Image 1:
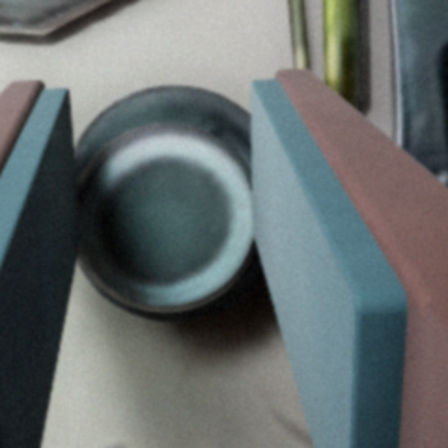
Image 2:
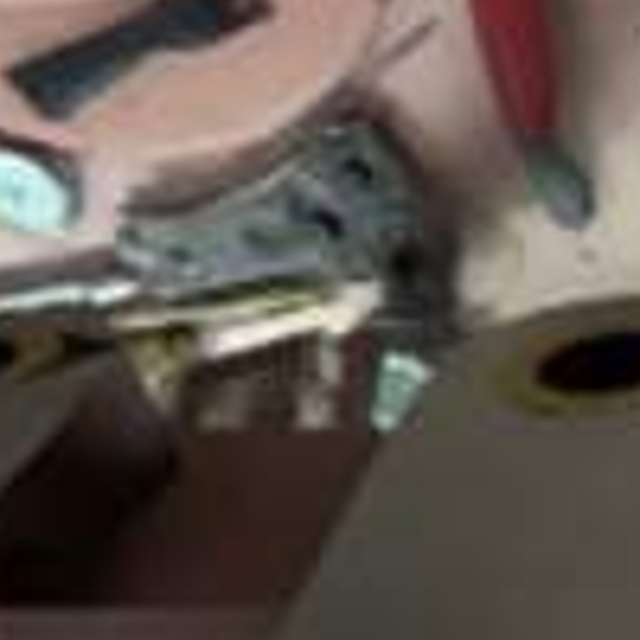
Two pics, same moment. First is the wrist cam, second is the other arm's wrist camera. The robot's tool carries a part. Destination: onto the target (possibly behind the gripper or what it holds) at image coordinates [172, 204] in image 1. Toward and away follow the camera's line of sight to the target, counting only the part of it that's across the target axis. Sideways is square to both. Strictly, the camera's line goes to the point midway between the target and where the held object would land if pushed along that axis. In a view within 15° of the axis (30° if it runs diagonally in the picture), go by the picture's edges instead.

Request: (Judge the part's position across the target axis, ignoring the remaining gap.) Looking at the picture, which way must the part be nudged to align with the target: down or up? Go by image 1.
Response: Up
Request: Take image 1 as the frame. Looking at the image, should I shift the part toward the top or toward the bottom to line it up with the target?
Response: Shift it toward the top of the image.
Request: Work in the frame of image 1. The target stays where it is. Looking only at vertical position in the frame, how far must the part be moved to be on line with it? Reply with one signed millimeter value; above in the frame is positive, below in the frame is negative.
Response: +2 mm
